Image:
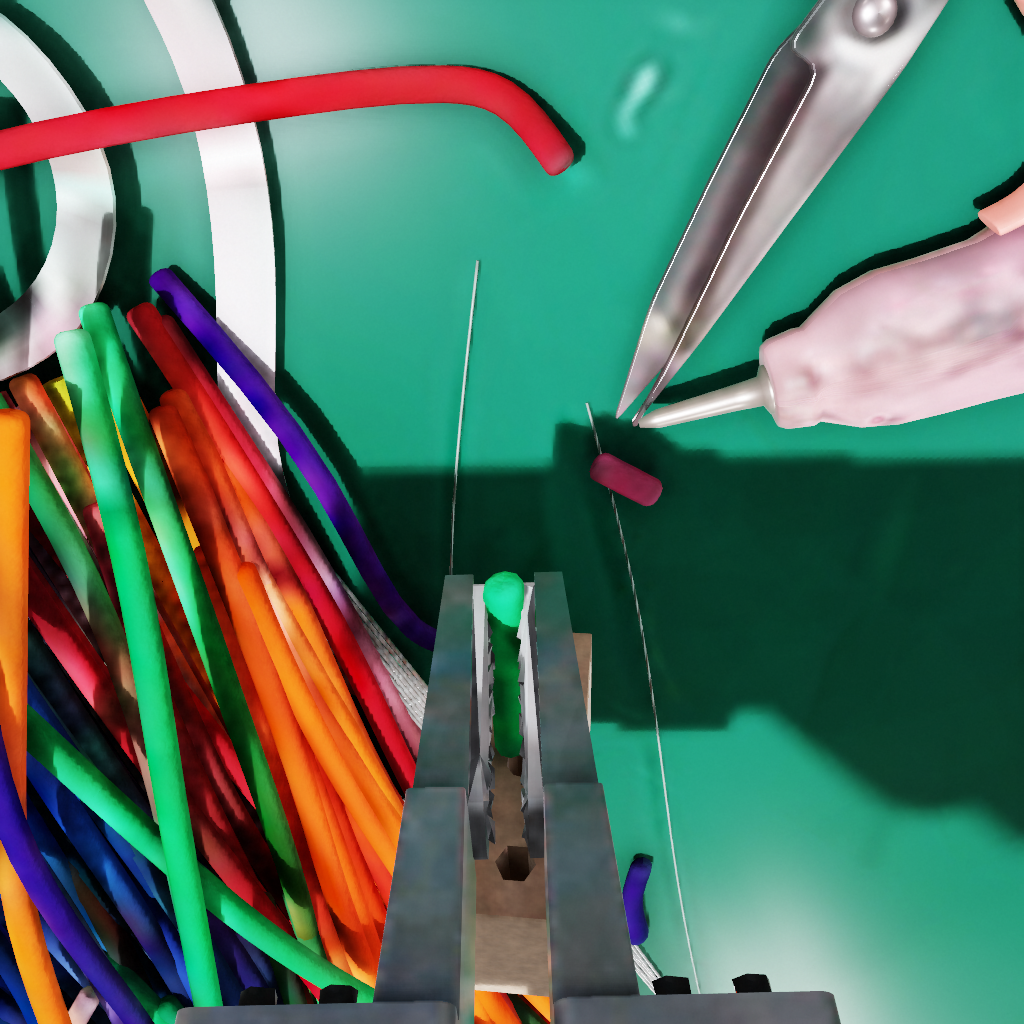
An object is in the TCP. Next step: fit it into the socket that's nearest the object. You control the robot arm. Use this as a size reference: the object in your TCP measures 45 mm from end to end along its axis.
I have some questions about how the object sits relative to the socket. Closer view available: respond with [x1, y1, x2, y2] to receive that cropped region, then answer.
[420, 650, 580, 810]
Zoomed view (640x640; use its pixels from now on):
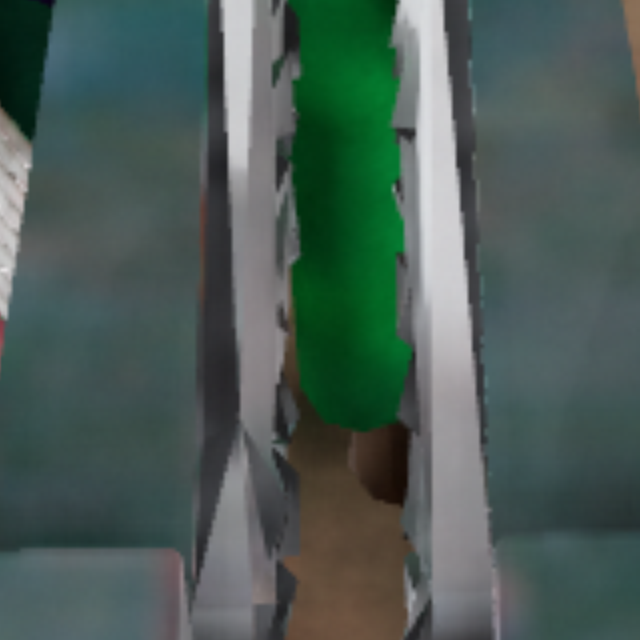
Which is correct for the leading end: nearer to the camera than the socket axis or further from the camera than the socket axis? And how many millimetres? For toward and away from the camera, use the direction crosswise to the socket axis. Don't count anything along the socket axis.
2.4 mm further
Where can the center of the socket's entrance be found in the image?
[426, 440]
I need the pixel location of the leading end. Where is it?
[369, 386]
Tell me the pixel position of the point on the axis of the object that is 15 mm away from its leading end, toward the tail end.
[358, 194]
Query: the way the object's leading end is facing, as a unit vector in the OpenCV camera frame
[0.03, 0.73, 0.68]
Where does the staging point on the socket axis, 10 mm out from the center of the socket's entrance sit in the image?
[418, 315]
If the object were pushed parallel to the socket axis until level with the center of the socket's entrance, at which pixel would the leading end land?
[370, 400]
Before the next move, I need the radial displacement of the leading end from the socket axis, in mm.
3.4
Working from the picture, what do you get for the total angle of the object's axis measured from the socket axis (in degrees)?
1
